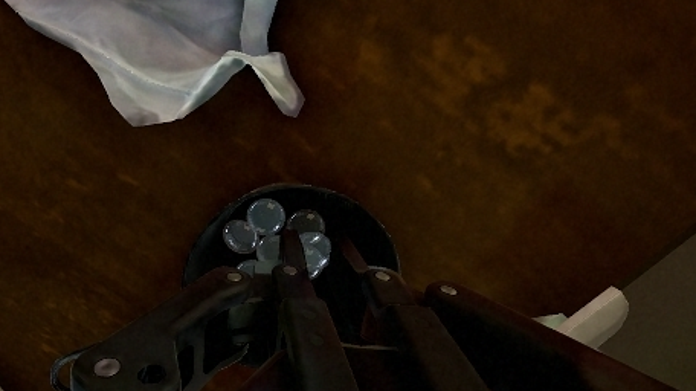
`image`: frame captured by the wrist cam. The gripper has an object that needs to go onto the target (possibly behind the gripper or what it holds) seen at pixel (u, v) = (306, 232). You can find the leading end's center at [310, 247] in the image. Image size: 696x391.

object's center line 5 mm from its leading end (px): [311, 253]
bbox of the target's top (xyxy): [294, 221, 318, 243]
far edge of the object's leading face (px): [314, 264]
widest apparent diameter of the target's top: 24 px
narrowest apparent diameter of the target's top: 22 px
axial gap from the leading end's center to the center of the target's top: 12.1 mm
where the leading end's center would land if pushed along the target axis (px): [306, 237]
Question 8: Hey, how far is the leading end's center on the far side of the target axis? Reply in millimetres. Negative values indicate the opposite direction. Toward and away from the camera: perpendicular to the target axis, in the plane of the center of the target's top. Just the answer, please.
2.4
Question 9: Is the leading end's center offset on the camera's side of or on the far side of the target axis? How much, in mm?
far side, 2.4 mm
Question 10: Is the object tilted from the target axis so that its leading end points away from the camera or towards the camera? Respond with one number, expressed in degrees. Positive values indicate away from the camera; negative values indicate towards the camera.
-5.2
